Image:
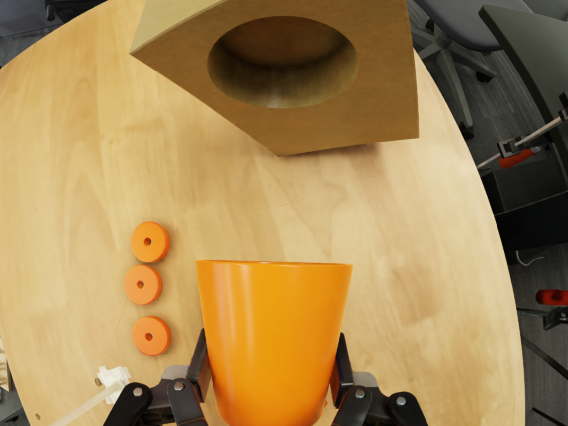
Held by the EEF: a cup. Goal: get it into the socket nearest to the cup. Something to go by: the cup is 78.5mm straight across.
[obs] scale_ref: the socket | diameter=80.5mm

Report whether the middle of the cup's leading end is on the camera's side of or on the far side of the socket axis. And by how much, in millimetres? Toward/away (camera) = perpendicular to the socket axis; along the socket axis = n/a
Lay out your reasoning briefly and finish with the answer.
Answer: Leading end at [274, 262], socket at [283, 70]
Gap along the axis ≈ 99.0 mm
Pushed straight in, it lands at [274, 91]
Its miss has a component of 20.5 px away from the camera
Scale that way ≈ 1.02 px/mm
Offset = 20.5 / 1.02 = 20.1 mm
So: 20.1 mm to the far side
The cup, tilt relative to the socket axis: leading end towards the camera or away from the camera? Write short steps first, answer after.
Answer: If it were straight, the cup would be seen about 88° from end-on
It's seen about 91° from end-on
Its back end leans 91 - 88 = 3° away from the camera, so its leading end points towards the camera
So: towards
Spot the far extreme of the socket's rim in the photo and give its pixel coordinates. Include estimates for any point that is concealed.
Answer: [282, 108]
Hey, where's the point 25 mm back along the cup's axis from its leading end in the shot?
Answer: [272, 311]
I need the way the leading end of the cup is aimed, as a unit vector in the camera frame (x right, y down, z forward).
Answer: [0.03, -1.00, 0.07]
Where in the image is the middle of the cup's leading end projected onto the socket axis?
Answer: [285, 260]
